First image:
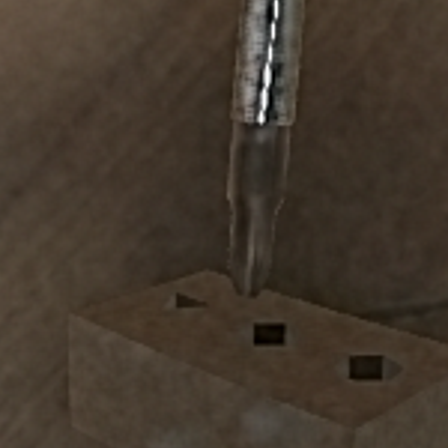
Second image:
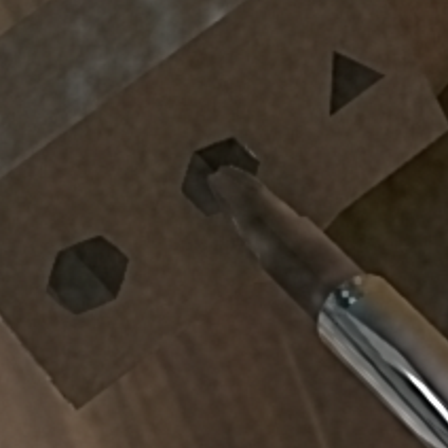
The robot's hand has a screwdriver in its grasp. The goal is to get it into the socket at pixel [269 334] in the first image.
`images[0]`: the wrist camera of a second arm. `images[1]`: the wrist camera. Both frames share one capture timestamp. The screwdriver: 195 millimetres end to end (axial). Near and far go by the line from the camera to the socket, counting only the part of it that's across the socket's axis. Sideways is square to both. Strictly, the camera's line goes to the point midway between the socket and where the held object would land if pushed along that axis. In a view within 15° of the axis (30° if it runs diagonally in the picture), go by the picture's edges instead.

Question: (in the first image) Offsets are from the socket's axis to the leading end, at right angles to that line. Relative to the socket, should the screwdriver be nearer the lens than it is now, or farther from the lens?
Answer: Farther

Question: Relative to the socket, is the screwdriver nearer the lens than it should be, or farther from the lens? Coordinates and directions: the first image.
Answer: Nearer

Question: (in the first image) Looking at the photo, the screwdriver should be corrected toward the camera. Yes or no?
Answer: No

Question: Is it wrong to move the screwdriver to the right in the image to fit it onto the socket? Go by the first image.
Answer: No

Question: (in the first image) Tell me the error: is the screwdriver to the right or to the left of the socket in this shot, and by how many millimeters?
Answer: To the left, 3.2 millimeters

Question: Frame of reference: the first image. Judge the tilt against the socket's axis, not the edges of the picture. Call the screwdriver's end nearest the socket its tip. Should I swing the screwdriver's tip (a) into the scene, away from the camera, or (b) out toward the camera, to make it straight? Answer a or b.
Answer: a

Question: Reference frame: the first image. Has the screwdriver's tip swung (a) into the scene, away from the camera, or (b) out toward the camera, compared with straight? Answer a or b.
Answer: b

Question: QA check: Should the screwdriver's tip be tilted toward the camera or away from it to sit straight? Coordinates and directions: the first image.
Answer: The tip should be tilted 5° away from the camera.

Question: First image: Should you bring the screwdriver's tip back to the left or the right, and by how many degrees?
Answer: The right, 4°

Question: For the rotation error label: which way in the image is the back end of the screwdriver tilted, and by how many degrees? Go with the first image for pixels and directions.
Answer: Right, 4°

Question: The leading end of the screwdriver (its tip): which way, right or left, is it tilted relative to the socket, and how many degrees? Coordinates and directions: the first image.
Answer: Left, 4°
